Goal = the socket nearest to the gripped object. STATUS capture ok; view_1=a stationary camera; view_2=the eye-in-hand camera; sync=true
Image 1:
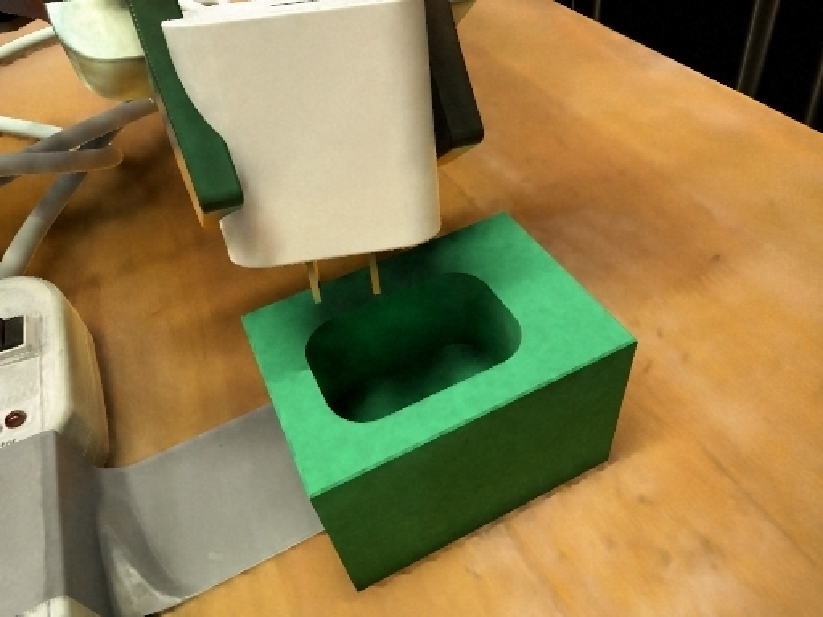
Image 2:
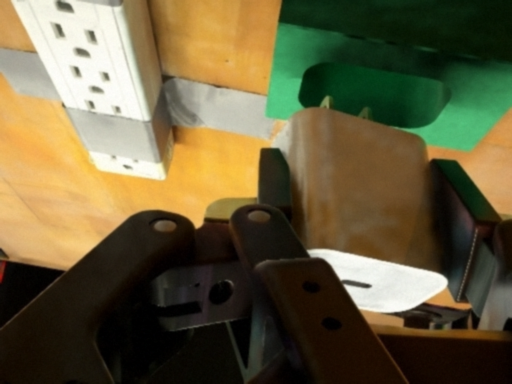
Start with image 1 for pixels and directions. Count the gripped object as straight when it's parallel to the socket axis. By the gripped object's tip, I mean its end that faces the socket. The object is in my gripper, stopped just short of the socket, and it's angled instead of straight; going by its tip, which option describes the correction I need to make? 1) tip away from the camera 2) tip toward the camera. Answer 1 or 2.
1
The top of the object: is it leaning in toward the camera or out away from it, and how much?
Out away from the camera, 13 degrees
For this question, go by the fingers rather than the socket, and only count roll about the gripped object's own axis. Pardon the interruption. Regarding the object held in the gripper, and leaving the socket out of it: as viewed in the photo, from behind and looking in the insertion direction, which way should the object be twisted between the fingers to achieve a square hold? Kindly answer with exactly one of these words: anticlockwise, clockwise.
anticlockwise
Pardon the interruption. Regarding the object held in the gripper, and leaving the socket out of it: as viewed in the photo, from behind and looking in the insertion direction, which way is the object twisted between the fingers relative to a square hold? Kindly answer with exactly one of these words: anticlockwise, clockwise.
clockwise
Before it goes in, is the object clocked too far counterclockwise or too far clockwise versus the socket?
clockwise
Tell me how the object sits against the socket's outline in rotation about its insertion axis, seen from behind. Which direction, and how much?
Clockwise, 17 degrees
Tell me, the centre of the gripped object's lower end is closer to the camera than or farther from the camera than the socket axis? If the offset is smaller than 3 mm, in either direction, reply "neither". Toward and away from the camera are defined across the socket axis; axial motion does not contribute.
farther
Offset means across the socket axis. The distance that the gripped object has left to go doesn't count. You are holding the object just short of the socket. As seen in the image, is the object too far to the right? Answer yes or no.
No
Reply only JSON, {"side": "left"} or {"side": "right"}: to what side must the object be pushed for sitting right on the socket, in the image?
{"side": "right"}
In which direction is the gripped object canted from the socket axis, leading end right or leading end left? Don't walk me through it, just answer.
left
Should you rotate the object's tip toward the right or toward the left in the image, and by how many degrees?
Toward the right, 3°
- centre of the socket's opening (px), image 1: (412, 339)
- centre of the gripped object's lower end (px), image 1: (348, 294)
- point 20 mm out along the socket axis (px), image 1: (401, 275)
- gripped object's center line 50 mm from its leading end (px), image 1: (304, 51)
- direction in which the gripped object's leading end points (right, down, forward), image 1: [0.09, 0.83, 0.54]
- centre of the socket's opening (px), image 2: (371, 97)
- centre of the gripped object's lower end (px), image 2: (345, 105)
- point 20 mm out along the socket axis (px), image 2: (365, 153)
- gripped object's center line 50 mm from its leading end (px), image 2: (354, 255)
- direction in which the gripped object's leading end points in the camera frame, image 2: [0.03, -0.84, 0.55]
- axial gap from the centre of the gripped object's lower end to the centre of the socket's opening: 11 mm
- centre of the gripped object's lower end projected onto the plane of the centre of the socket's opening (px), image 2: (348, 75)
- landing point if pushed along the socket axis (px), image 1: (356, 326)
